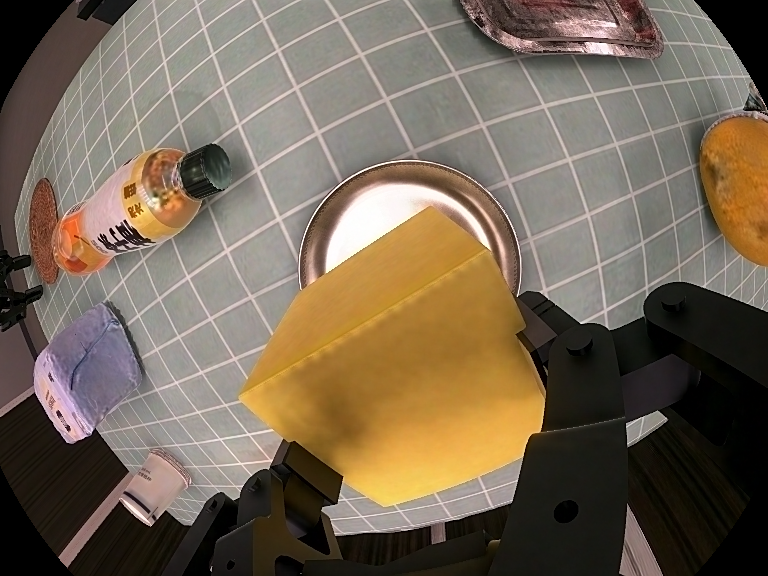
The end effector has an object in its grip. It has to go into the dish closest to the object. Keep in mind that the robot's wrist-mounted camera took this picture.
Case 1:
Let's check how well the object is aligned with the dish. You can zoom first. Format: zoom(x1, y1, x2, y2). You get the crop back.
zoom(220, 80, 610, 470)
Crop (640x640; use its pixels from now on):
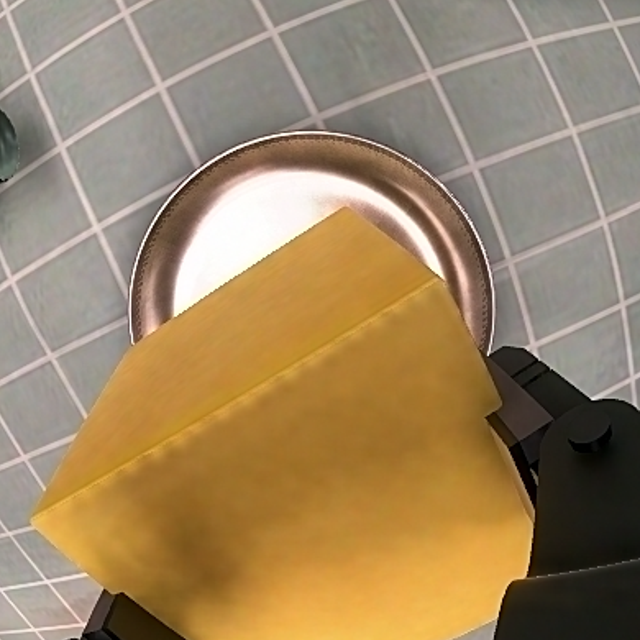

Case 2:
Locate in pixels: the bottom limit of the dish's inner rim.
(305, 485)

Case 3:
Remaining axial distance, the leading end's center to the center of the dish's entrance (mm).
Can't tell exactly when looking along the axis: about 24 to 43 mm. A side view would settle it.

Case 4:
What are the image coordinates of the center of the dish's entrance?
(310, 325)

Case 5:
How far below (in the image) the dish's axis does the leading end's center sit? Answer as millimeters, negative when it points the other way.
+6.2

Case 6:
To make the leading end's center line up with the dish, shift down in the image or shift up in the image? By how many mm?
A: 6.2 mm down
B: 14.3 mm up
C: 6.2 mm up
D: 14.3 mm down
C

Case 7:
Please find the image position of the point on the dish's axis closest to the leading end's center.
(310, 360)

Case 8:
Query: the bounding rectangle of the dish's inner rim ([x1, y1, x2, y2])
[132, 136, 487, 485]

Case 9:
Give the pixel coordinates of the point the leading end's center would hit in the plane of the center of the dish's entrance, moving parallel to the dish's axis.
(303, 342)

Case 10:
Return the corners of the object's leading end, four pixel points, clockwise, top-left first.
(126, 348), (346, 203), (459, 407), (266, 511)

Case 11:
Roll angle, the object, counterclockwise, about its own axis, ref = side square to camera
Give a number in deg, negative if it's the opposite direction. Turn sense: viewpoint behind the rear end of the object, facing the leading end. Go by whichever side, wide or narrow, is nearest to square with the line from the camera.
+24

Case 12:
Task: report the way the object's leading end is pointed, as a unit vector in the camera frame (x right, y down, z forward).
[0.00, -0.39, 0.92]

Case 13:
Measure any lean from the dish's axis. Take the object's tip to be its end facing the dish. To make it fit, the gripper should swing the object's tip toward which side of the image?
Right

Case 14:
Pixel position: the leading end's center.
(302, 381)

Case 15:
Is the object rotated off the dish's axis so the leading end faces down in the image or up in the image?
up
